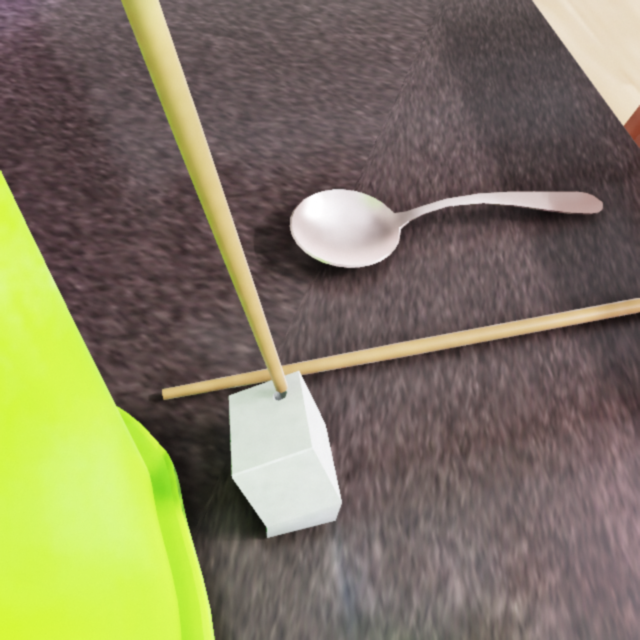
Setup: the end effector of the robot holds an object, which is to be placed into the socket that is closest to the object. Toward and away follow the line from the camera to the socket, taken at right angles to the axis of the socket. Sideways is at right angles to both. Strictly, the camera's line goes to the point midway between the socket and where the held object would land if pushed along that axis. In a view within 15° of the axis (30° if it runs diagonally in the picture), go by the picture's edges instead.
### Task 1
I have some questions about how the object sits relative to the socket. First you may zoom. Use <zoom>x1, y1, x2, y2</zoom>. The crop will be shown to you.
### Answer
<zoom>220, 330, 320, 430</zoom>
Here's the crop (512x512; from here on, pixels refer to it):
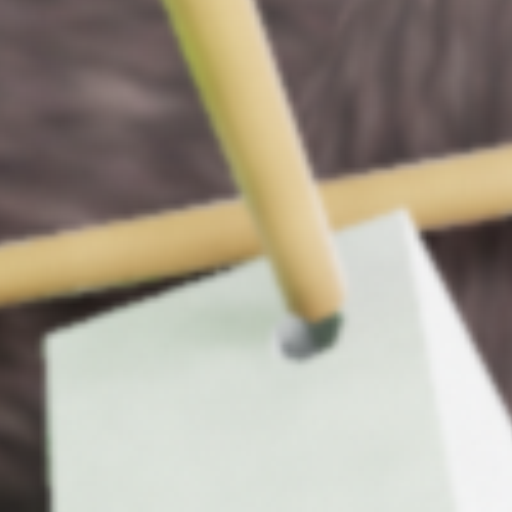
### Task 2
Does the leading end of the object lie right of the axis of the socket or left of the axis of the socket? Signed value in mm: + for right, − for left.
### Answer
+1.7
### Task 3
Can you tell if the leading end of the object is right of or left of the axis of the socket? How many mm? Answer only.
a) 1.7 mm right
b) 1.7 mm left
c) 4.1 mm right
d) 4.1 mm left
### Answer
a
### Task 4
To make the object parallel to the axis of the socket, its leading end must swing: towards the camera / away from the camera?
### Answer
Towards
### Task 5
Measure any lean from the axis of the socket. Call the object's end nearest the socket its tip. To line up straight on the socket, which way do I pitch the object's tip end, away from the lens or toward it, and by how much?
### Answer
Toward the lens, 13°
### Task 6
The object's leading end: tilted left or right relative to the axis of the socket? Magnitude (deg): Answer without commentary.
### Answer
5° left
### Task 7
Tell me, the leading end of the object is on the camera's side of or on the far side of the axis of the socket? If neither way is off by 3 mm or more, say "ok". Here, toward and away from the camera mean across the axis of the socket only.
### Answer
ok
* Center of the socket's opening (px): (306,331)
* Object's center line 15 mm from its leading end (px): (269,167)
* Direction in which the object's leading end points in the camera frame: [0.16, 0.64, 0.75]
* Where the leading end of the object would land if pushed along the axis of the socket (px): (324,311)
